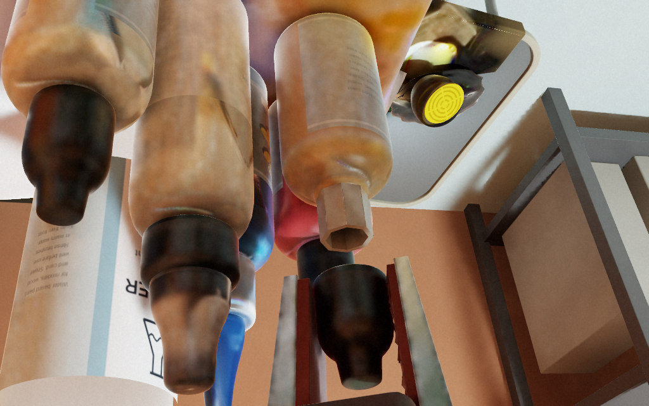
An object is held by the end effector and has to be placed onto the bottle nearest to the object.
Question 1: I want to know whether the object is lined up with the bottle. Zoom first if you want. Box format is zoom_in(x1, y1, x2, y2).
zoom_in(190, 156, 440, 406)
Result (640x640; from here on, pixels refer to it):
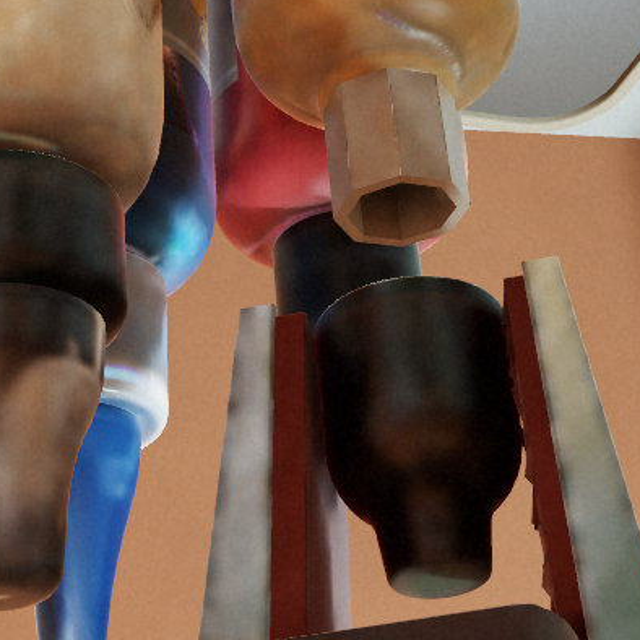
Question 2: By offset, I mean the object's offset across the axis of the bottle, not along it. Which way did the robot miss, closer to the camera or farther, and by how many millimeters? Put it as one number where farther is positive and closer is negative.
-4.9 mm
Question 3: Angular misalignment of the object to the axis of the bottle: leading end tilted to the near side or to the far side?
Far side
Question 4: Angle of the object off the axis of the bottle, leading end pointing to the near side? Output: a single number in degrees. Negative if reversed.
-3
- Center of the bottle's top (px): (401, 212)
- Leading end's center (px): (409, 324)
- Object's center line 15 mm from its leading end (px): (425, 460)
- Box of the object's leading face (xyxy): [313, 273, 504, 371]
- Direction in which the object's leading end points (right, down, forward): [-0.08, -0.80, 0.60]
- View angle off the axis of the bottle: 59 degrees
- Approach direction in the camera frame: [-0.09, -0.82, 0.56]
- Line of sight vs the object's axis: 60 degrees
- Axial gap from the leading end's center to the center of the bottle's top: 16.2 mm
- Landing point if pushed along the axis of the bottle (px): (392, 189)
